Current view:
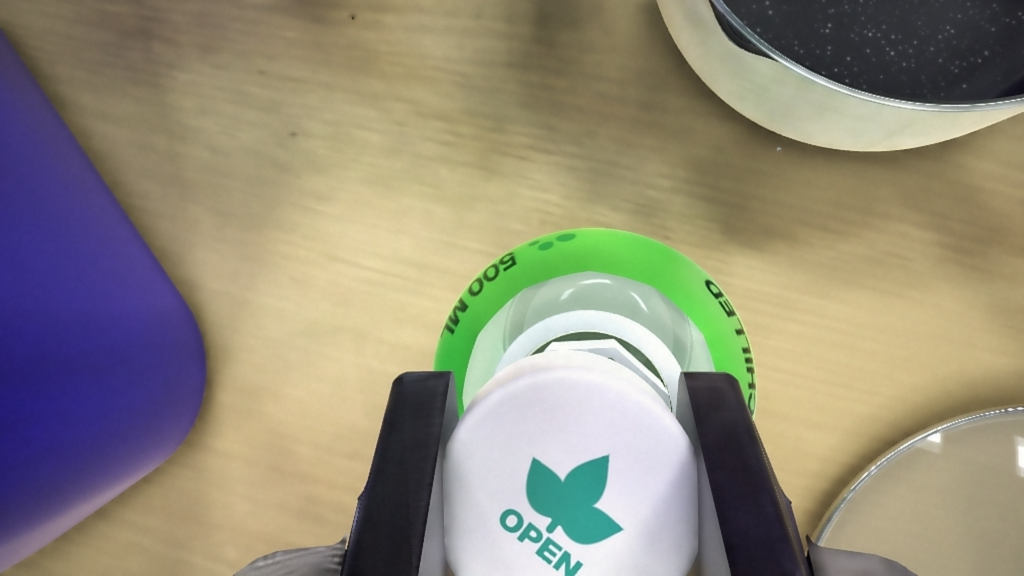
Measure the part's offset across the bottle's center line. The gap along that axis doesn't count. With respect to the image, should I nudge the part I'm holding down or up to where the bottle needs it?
up
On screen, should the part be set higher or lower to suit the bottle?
higher
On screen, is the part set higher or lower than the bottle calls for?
lower
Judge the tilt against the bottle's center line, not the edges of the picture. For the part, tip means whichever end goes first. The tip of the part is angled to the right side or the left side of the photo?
It is angled to the left side.
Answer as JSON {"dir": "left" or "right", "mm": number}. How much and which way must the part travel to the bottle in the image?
{"dir": "right", "mm": 2}
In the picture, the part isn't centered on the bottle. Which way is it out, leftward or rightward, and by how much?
Leftward, 2 mm
